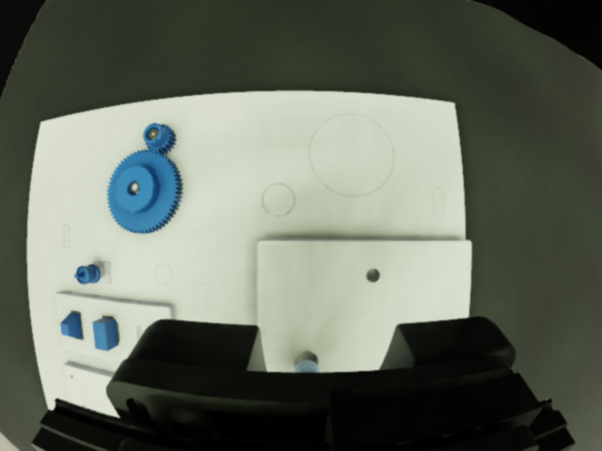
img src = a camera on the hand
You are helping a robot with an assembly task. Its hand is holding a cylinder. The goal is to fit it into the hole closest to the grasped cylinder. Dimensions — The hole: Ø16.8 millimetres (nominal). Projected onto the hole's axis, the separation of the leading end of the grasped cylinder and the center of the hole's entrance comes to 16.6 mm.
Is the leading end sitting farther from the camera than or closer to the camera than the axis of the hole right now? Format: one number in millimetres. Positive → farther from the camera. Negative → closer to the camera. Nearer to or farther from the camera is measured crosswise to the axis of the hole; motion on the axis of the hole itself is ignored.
-0.2
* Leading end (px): [306, 371]
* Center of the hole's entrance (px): [305, 362]
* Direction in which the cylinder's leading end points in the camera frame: [0.00, 0.19, 0.98]
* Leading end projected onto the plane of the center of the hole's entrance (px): [306, 361]
